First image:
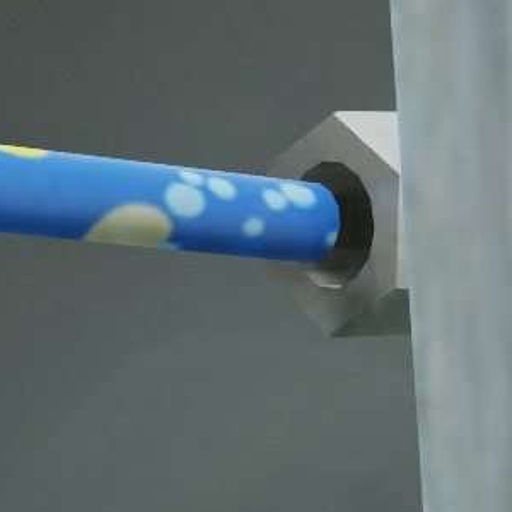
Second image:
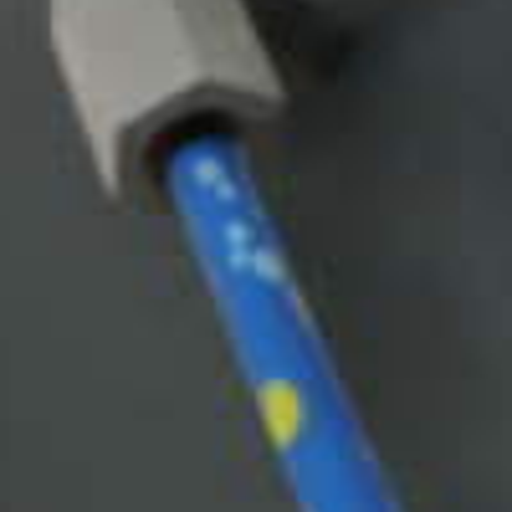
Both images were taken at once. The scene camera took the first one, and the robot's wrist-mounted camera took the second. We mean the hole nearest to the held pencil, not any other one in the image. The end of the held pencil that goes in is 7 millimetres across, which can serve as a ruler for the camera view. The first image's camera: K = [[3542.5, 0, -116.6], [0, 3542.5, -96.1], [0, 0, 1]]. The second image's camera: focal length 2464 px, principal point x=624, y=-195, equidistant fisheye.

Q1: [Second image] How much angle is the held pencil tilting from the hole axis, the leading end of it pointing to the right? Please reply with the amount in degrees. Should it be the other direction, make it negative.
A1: 0

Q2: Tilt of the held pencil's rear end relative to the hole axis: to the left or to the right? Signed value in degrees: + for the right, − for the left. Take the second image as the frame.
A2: 0

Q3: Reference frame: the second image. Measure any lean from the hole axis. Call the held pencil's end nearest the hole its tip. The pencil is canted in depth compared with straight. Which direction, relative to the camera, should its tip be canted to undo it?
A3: Toward the camera

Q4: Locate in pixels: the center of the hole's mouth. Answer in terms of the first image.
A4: x=330, y=224

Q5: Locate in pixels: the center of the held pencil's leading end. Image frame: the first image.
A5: x=311, y=223

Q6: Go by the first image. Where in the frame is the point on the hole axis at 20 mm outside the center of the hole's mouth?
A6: x=151, y=227

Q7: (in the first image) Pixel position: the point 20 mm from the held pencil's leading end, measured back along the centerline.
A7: x=144, y=204

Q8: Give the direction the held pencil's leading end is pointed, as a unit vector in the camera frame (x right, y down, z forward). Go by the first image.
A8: [0.76, 0.13, 0.64]

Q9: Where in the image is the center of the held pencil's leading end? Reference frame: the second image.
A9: x=203, y=167

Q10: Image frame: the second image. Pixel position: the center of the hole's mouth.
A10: x=199, y=151

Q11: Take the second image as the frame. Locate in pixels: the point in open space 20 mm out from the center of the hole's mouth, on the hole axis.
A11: x=263, y=302

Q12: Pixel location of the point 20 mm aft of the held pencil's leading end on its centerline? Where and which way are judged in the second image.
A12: x=260, y=303

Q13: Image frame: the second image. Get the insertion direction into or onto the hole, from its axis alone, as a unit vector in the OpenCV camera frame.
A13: [-0.40, -0.57, 0.71]

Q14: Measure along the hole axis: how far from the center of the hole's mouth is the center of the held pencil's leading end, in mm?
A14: 2.1 mm

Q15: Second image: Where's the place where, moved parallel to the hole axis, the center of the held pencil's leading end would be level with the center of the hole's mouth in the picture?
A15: x=197, y=152

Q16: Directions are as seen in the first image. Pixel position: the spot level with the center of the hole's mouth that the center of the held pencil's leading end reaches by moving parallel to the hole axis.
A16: x=328, y=222

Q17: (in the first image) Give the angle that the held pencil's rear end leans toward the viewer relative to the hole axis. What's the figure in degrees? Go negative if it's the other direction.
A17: +5

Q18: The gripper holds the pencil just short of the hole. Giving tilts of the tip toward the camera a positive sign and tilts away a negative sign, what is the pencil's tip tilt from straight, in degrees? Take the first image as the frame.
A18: -5°
